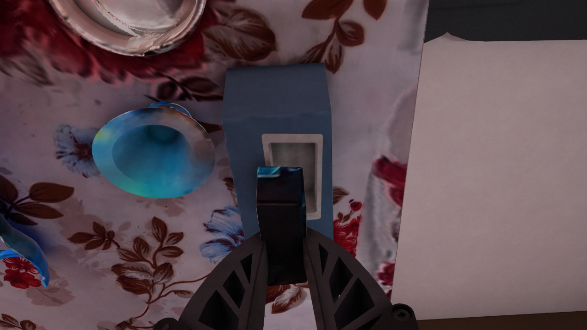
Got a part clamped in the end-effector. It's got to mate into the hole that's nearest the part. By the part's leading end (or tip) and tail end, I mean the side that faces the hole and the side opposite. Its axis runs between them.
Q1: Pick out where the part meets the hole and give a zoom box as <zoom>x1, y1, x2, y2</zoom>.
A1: <zoom>200, 120, 370, 290</zoom>
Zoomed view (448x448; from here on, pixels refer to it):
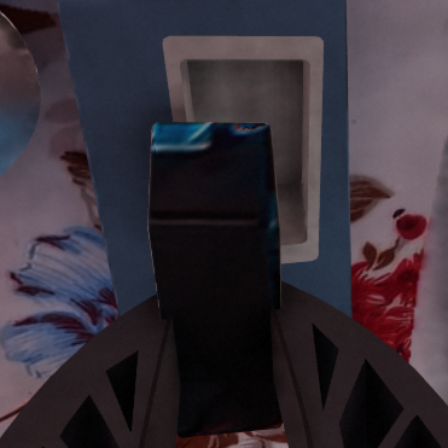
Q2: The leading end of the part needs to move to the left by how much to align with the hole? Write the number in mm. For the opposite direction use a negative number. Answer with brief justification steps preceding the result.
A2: Leading end at [221, 224], hole at [253, 158]
Gap along the axis ≈ 13.2 mm
Pushed straight in, it lands at [220, 168]
Its miss has a component of 33.0 px to the left
Scale that way ≈ 5.88 px/mm
Offset = 33.0 / 5.88 = 5.6 mm
So: -5.6
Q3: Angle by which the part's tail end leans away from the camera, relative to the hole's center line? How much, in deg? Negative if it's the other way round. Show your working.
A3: If it were straight, the part would be seen about 47° from end-on
It's seen about 39° from end-on
Its tail end leans 47 - 39 = 8° nearer to the camera, so its leading end points further from the camera
So: -8
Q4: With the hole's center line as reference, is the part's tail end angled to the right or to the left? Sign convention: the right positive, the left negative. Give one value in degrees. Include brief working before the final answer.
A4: Leading end at [221, 224]
20 mm back along its center line: [224, 307]
If it were straight, that would be at [224, 320]
The difference has a component of 0.6 px to the right
At about 6.59 px/mm, that's 0.6 / 6.59 = 0.1 mm
Its tail end leans asin(0.1 / 20) = 0° that way
So: 0
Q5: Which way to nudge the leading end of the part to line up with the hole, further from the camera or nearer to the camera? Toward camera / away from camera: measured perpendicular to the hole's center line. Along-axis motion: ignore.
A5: nearer
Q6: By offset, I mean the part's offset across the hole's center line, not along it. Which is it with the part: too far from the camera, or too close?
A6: Too far from the camera, 2.0 mm.
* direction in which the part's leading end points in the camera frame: [-0.03, -0.56, 0.83]
